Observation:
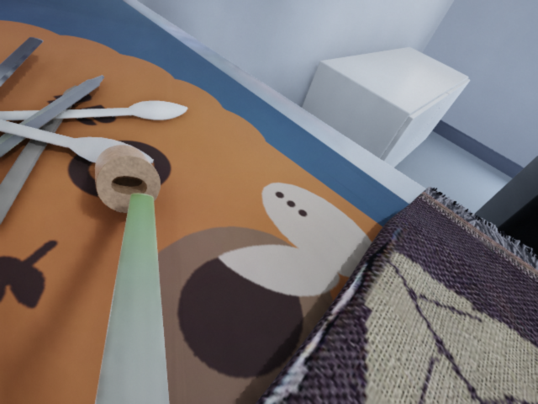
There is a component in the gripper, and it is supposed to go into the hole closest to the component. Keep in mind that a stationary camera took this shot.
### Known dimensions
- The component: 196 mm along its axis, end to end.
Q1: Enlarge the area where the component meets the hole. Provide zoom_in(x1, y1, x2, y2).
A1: zoom_in(80, 150, 180, 250)
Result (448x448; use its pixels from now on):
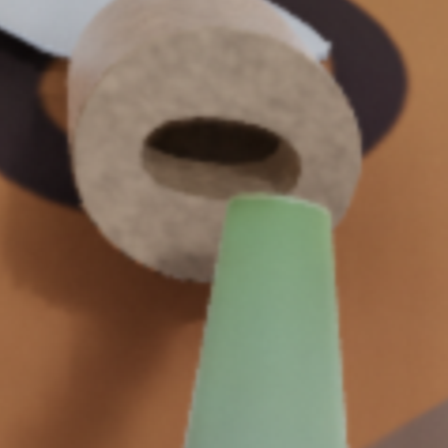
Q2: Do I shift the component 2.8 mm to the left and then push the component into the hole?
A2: Not yet. Tilt the component's tail end 7 deg to the right and 4 deg further from the camera, pivoting on its leading end. Then make that move, and slide it straight in.
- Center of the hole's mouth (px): (223, 159)
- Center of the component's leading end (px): (279, 208)
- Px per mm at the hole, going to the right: 11.0
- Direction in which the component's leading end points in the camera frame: [-0.37, -0.29, 0.88]
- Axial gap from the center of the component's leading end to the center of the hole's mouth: 17.5 mm
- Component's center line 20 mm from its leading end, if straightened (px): (316, 284)
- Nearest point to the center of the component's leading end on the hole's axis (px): (244, 211)
